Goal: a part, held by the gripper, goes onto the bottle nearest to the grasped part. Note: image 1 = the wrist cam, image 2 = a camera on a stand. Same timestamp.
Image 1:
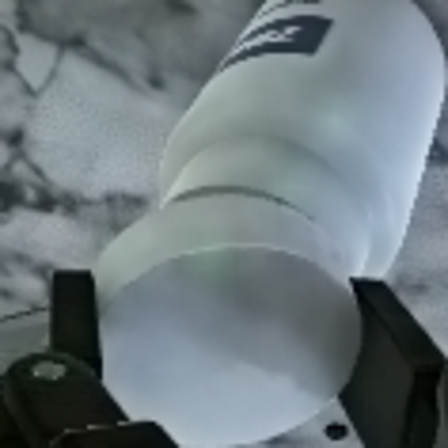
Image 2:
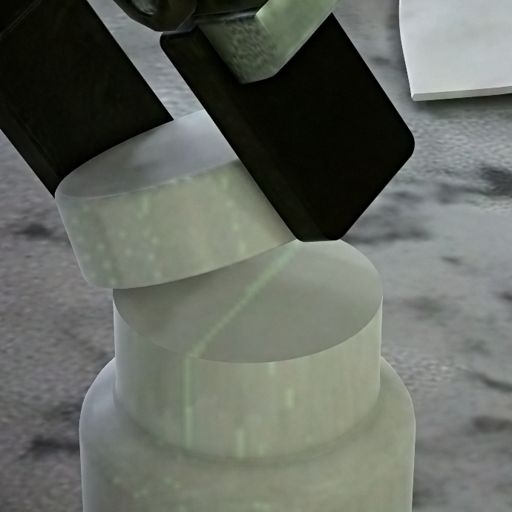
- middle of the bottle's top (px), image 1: (244, 276)
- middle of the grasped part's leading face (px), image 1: (216, 304)
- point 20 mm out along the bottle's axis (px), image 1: (210, 346)
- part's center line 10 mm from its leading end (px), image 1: (224, 343)
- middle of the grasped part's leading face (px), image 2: (236, 222)
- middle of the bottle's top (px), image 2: (248, 286)
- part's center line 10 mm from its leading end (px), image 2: (213, 159)
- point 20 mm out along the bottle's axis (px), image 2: (248, 171)
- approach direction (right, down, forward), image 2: [-0.05, 0.87, 0.48]
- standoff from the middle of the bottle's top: 14 mm
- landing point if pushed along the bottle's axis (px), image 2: (236, 300)
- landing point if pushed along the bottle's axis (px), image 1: (239, 258)

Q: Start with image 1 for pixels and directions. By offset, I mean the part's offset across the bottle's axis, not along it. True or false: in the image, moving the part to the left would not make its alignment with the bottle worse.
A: False

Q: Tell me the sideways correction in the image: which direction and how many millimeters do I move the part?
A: Right, 2 mm

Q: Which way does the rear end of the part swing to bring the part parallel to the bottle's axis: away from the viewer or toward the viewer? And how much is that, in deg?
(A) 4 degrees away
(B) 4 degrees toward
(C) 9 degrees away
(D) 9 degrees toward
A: C

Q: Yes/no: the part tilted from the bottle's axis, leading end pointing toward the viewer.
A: no

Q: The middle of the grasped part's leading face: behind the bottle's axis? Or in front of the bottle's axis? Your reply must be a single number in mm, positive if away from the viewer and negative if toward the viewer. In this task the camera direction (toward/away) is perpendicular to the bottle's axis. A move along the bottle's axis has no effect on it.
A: -3

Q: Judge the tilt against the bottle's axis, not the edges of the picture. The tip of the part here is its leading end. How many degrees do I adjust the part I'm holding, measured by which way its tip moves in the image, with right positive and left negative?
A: 24°

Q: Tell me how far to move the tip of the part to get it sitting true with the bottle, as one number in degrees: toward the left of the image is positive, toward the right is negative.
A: -24°
